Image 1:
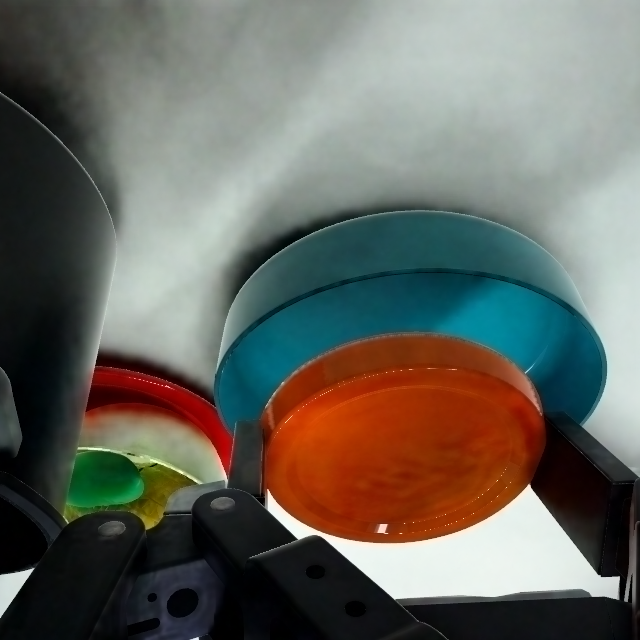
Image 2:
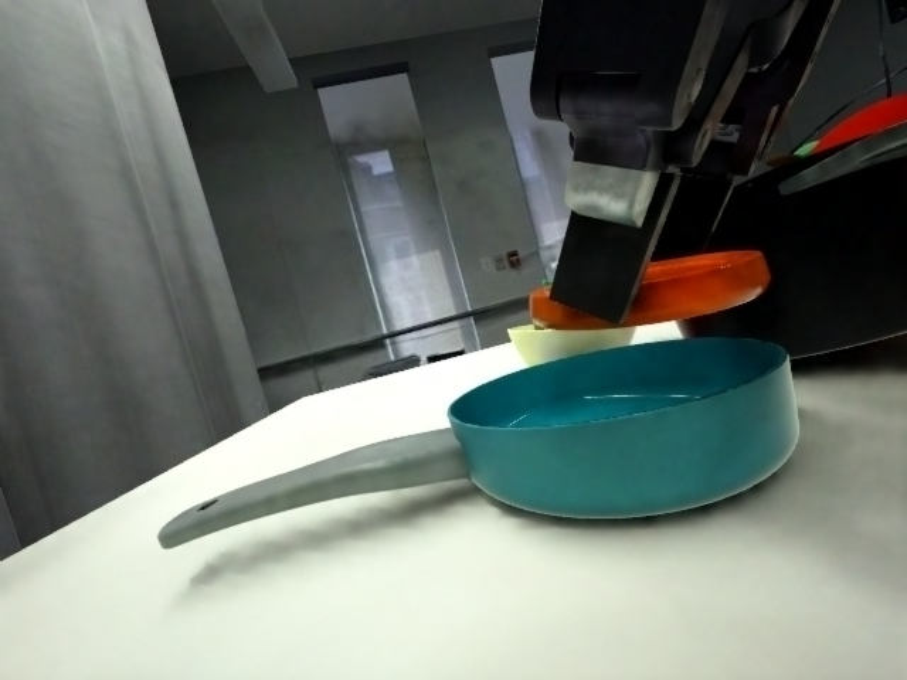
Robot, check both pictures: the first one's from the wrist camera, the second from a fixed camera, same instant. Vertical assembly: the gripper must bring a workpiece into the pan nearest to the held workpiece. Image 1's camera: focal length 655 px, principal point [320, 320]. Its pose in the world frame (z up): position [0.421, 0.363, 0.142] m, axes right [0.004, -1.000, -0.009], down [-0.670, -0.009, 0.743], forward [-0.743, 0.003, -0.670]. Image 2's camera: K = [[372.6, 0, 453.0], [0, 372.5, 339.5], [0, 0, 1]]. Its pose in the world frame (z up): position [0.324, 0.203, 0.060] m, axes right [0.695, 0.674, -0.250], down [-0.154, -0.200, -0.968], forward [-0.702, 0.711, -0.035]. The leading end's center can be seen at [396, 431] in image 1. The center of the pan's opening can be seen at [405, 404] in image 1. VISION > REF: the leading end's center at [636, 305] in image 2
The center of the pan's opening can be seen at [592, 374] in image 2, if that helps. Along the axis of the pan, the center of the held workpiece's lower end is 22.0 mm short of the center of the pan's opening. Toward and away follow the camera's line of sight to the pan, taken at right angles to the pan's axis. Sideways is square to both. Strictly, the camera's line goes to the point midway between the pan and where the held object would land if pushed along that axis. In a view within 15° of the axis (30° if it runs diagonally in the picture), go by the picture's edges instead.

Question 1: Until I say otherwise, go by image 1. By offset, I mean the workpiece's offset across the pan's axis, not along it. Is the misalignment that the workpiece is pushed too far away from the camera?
No
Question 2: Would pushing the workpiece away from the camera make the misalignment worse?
No
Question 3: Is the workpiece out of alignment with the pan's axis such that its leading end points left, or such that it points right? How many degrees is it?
Left, 5 degrees
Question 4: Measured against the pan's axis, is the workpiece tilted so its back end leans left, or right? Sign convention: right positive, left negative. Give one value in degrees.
5
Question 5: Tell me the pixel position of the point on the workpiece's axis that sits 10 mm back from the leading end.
[402, 464]
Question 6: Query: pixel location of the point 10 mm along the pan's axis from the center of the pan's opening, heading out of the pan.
[407, 432]
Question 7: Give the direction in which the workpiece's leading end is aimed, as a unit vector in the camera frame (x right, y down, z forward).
[-0.07, -0.66, 0.75]
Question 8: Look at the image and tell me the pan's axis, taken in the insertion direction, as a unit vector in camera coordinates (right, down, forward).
[0.01, -0.74, 0.67]
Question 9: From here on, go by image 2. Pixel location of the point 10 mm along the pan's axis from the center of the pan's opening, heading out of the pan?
[585, 349]
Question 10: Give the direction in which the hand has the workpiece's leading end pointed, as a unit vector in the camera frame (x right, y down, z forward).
[0.22, 0.96, 0.17]
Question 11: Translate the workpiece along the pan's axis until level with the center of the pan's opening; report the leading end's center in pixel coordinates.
[650, 365]
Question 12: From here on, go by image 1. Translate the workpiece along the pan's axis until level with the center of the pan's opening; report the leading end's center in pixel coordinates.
[390, 363]
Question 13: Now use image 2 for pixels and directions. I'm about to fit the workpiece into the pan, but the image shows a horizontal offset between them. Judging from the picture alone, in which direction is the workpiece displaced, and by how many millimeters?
Right, 20.2 mm.
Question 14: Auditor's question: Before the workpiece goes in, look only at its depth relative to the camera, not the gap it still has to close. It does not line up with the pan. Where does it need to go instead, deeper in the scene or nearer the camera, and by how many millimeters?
Deeper in the scene, 1.7 mm
